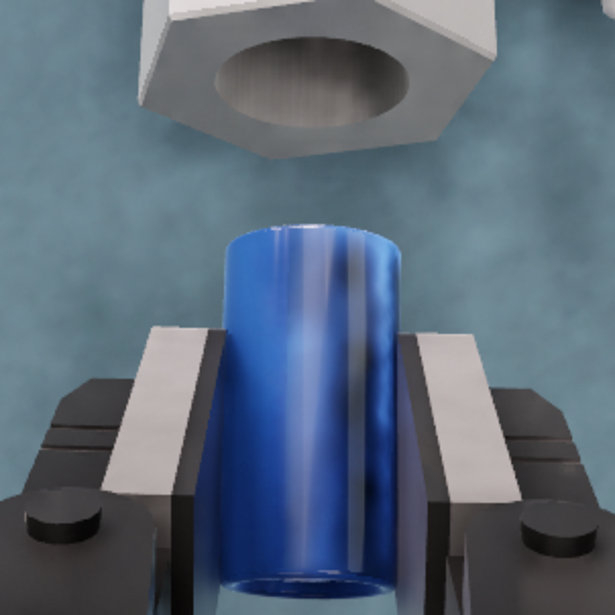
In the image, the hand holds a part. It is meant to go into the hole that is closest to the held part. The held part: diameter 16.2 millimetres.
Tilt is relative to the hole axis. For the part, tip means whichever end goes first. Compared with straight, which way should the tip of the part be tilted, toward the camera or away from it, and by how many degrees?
Away from the camera, 4°
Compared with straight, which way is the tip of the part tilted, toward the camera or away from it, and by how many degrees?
Toward the camera, 4°
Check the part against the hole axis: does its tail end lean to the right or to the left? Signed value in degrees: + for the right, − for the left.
-1
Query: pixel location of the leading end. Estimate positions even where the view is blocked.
[312, 251]
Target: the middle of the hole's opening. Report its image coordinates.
[312, 84]
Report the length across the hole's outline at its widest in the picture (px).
194
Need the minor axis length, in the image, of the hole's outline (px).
90
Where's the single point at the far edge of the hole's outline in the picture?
[312, 127]
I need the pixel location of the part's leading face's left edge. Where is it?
[225, 249]
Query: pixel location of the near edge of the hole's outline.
[312, 36]
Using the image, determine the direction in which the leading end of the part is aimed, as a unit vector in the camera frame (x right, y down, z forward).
[0.02, -0.91, 0.41]
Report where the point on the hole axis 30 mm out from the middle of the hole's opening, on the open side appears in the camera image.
[311, 382]
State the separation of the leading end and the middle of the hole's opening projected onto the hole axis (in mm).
17.2
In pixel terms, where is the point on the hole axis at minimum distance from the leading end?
[311, 249]
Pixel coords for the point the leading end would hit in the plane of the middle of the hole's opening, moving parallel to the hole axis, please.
[313, 87]
